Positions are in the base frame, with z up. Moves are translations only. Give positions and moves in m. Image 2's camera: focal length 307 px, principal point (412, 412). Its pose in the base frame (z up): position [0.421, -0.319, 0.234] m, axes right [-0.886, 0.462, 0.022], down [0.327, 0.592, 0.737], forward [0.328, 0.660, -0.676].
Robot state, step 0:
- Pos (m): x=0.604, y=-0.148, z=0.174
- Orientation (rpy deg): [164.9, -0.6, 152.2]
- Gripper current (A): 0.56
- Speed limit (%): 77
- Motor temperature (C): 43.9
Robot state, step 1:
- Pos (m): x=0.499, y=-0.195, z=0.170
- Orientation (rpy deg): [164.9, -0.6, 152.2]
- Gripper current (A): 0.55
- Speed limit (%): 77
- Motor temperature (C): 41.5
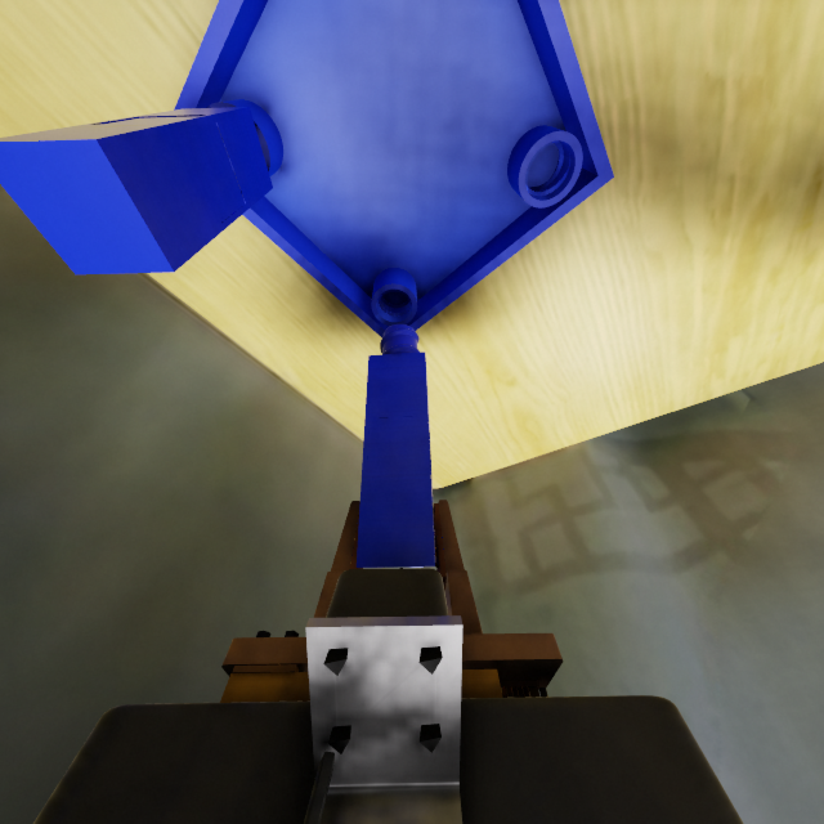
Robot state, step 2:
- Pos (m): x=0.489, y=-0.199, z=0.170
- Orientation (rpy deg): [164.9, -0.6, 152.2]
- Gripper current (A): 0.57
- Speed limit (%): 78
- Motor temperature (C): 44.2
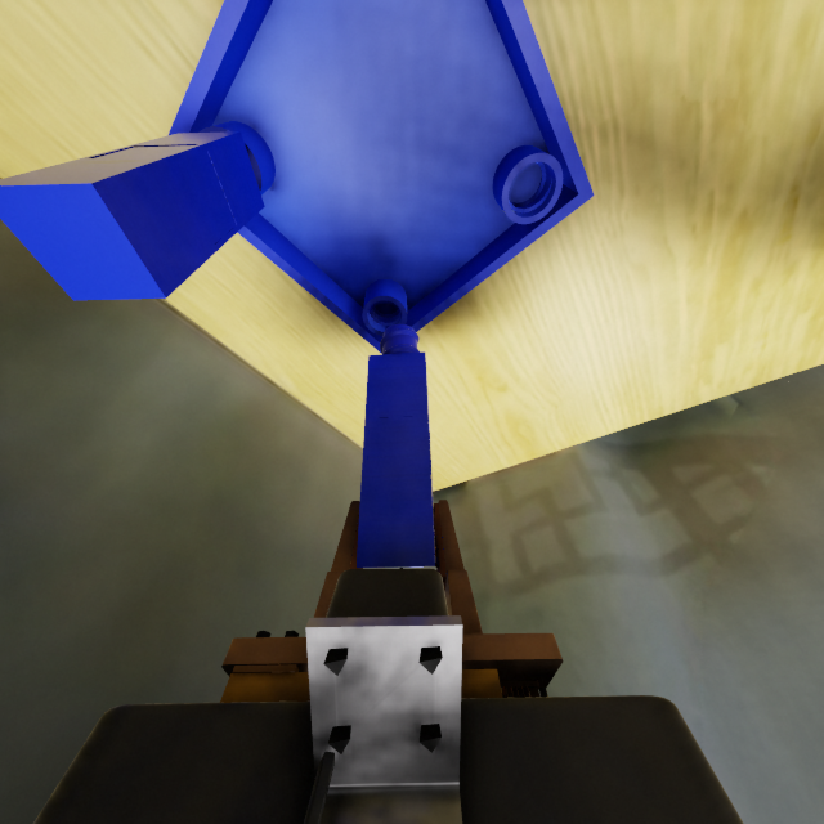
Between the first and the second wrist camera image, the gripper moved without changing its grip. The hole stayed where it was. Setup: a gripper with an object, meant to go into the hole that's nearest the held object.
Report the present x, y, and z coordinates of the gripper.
x=0.489, y=-0.199, z=0.170
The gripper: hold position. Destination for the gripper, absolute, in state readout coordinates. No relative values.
x=0.489, y=-0.199, z=0.170
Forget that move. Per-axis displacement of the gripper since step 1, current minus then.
x=-0.010, y=-0.004, z=0.000
